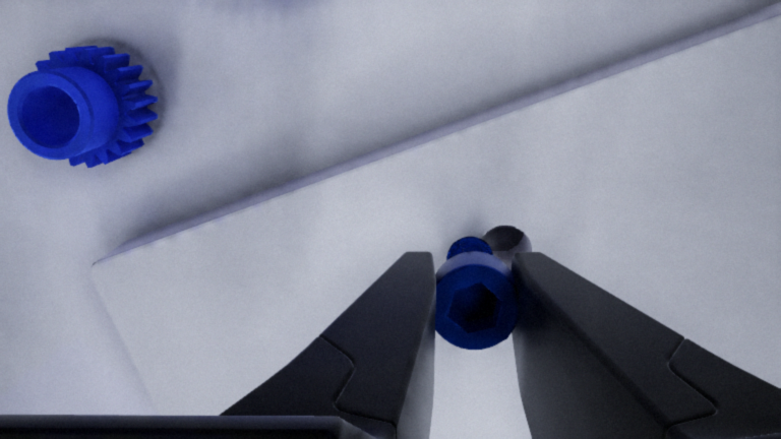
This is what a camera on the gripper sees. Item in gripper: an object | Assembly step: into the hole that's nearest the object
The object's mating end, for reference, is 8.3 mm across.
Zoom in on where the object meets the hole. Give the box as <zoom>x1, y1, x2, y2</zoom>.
<zoom>340, 100, 570, 330</zoom>
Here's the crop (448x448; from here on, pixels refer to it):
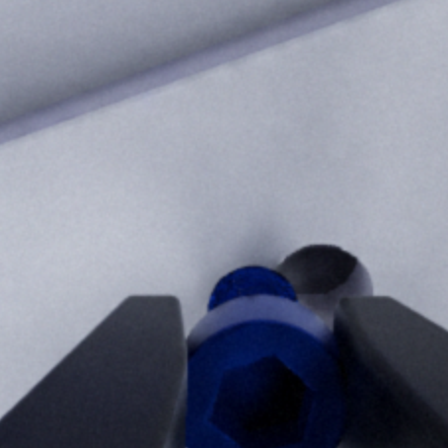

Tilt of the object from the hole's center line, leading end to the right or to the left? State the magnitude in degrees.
1° left

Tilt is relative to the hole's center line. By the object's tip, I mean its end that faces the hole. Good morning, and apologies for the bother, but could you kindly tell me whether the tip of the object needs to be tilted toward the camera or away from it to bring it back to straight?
Toward

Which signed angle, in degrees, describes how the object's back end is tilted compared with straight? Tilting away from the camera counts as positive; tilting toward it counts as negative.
-4°
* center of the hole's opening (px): (320, 294)
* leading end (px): (253, 307)
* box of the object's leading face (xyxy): [208, 264, 298, 350]
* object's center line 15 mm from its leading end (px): (258, 355)
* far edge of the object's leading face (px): (258, 351)
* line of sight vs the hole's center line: 18°
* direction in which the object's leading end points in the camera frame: [0.08, -0.20, 0.98]
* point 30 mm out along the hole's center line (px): (346, 424)
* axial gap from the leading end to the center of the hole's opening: 1 mm
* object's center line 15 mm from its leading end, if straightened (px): (255, 366)
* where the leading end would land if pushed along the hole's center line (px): (253, 303)
